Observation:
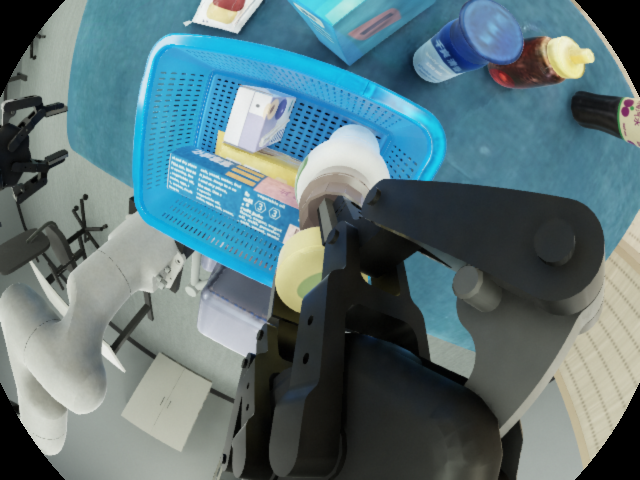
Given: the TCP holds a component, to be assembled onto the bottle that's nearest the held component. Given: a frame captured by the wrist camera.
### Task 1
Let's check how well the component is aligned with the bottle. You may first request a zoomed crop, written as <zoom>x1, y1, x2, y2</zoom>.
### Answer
<zoom>210, 160, 390, 340</zoom>
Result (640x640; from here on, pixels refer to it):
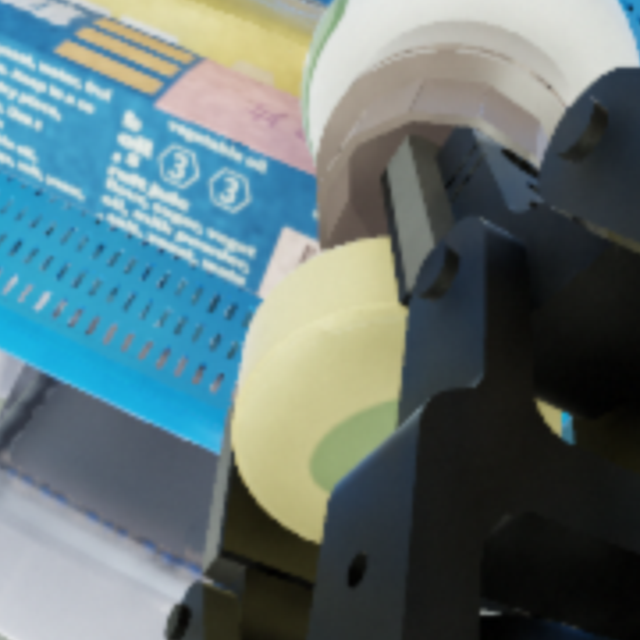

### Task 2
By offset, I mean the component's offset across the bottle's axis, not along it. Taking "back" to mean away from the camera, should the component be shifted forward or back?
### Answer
forward

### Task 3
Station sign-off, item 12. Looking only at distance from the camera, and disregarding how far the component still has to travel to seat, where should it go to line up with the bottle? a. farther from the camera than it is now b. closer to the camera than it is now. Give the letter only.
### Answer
b

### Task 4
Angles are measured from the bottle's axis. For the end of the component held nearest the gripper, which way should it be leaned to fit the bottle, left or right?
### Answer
left

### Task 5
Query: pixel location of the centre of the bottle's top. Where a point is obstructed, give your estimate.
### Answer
(436, 229)

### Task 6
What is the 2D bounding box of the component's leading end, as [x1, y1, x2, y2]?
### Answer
[243, 232, 535, 472]

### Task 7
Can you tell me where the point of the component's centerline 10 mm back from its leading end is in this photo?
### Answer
(395, 409)

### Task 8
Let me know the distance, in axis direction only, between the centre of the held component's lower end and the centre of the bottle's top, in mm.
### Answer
10.7 mm

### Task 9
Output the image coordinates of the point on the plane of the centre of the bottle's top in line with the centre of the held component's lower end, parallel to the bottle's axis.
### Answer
(403, 320)

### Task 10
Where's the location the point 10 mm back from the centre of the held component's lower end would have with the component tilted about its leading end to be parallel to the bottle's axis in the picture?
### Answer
(377, 410)

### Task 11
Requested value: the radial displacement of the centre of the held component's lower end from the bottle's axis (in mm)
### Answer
16.2 mm
